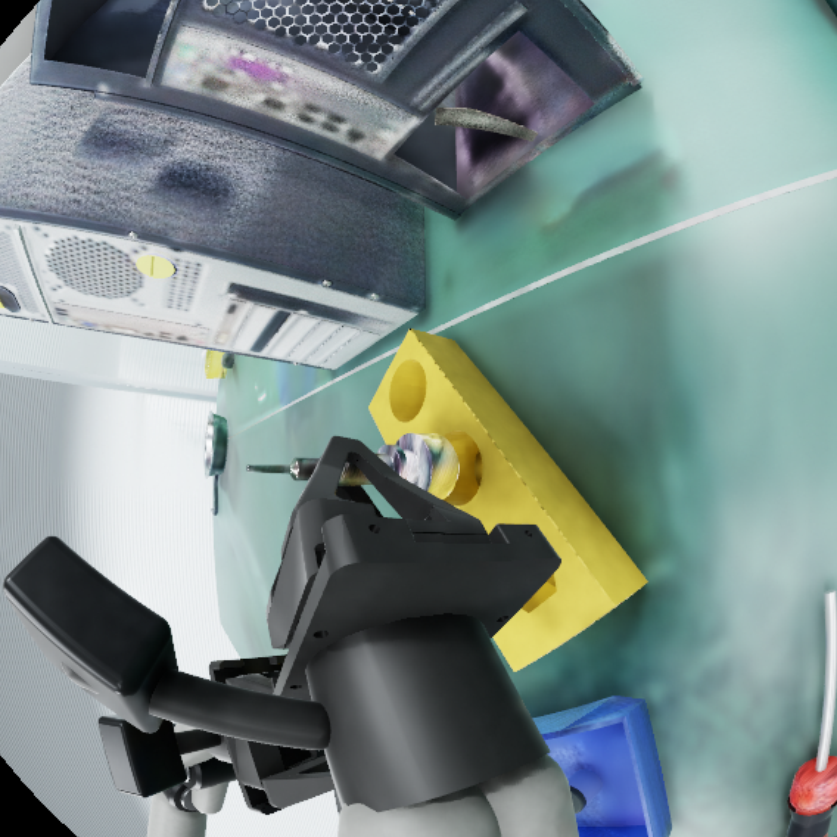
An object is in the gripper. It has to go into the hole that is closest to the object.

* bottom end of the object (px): (443, 467)
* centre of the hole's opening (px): (455, 468)
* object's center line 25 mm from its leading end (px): (406, 468)
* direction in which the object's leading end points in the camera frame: [0.72, 0.09, 0.69]
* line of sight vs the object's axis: 48°
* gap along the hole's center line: 5.0 mm
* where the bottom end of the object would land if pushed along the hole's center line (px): (450, 467)
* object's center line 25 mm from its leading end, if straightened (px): (405, 466)
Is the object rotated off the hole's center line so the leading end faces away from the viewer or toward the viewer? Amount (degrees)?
1° away
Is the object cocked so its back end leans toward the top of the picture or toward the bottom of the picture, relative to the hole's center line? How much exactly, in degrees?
1° down
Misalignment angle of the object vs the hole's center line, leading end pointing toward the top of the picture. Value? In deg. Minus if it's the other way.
1
